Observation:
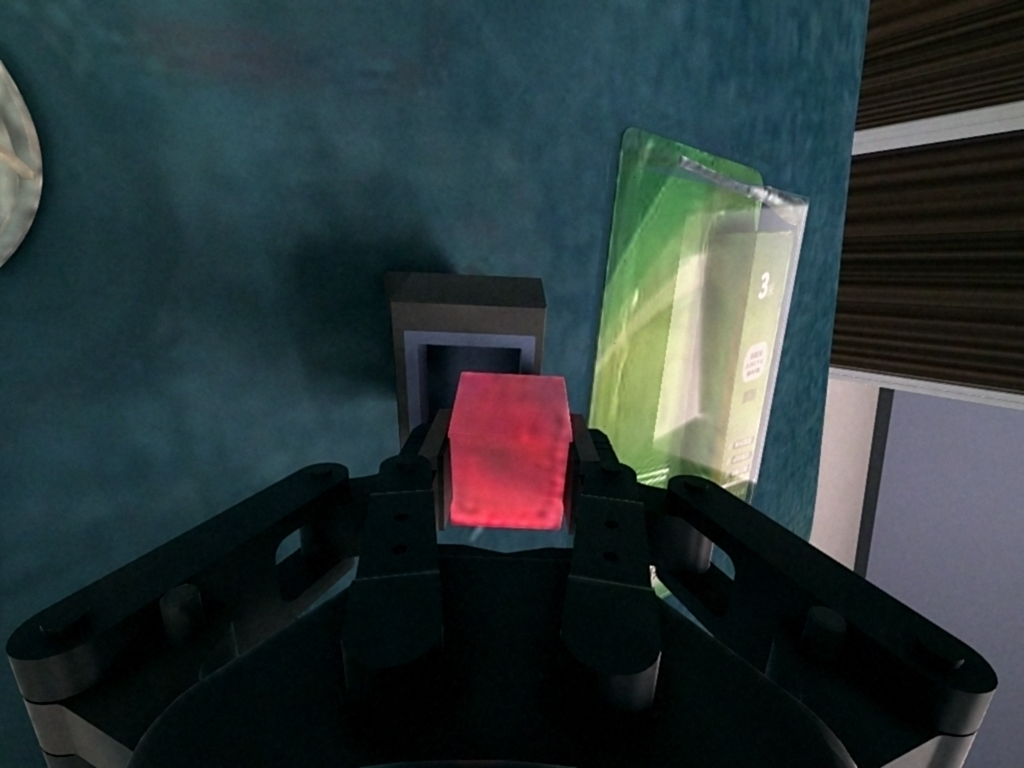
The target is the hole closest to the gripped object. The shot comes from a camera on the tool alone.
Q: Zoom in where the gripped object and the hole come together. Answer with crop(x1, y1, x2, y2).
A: crop(350, 320, 640, 610)
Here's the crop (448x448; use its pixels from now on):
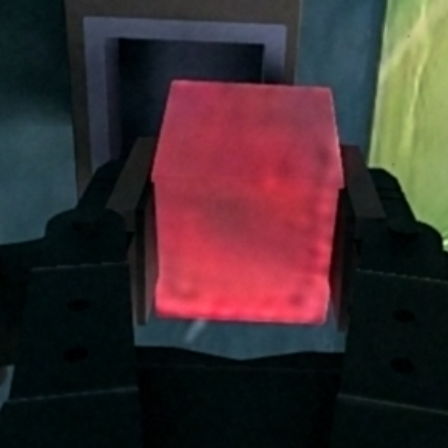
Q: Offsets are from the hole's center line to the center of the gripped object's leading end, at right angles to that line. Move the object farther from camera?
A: No
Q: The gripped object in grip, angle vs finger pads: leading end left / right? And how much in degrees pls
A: 0°
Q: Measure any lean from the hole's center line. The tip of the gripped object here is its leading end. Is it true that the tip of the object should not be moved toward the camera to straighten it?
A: Yes
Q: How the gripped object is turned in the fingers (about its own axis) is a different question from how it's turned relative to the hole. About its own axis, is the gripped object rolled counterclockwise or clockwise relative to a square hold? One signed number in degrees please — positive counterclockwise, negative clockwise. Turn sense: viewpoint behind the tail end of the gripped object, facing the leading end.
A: -1
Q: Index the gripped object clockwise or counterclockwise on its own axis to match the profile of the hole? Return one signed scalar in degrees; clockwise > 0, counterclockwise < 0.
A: 0
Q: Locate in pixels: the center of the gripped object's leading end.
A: (248, 151)
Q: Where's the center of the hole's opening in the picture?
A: (184, 115)
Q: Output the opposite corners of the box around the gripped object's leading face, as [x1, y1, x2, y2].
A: [172, 79, 331, 215]
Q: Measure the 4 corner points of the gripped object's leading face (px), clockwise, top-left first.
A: (172, 79), (331, 86), (316, 215), (173, 209)
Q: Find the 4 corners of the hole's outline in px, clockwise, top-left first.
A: (103, 36), (265, 43), (257, 187), (110, 181)
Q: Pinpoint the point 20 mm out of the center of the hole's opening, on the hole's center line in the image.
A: (176, 159)
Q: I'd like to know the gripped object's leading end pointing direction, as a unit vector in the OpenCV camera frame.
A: [0.02, -0.52, 0.85]
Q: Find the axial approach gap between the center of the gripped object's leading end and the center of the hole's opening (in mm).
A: 5.3 mm
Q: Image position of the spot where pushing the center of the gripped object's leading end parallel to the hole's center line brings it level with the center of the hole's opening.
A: (248, 140)
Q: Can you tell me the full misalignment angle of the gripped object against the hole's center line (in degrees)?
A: 6°
